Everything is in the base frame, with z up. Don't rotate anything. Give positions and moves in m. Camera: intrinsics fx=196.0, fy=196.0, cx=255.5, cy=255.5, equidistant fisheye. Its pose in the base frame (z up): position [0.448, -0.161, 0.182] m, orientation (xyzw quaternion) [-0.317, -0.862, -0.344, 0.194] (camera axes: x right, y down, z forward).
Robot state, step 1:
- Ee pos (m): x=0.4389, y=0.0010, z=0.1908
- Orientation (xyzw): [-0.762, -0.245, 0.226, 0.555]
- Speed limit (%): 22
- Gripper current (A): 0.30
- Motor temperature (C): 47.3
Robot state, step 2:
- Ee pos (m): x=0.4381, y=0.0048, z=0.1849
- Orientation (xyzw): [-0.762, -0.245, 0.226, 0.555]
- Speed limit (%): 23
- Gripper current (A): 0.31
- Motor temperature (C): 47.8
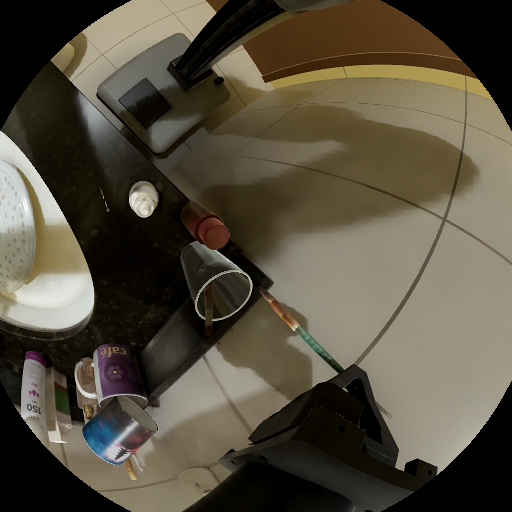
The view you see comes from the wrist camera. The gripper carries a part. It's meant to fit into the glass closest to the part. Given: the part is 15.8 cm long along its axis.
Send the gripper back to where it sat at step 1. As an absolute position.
x=0.4389, y=0.0010, z=0.1908
